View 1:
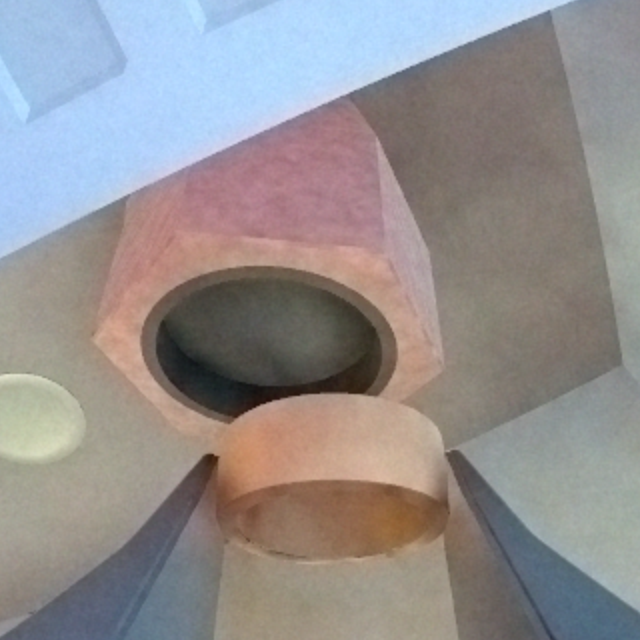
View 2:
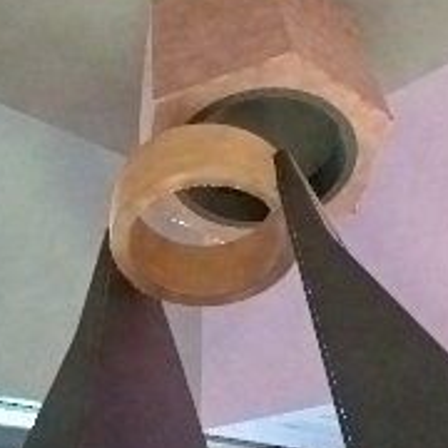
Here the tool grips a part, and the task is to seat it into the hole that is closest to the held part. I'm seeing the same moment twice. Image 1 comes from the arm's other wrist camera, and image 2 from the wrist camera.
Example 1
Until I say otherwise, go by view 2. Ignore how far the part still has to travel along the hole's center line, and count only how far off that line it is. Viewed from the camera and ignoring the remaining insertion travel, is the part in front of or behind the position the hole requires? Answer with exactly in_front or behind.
in_front
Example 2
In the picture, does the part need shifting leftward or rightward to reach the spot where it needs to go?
It needs shifting rightward.
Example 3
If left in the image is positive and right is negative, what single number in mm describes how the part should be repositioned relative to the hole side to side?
-15 mm
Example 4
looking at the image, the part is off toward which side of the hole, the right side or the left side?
the left side
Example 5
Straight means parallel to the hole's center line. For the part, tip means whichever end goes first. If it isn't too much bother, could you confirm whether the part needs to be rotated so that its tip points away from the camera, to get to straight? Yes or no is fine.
No
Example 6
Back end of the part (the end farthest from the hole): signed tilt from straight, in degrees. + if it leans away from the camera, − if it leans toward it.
-4°
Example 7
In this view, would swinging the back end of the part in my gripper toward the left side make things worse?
Yes
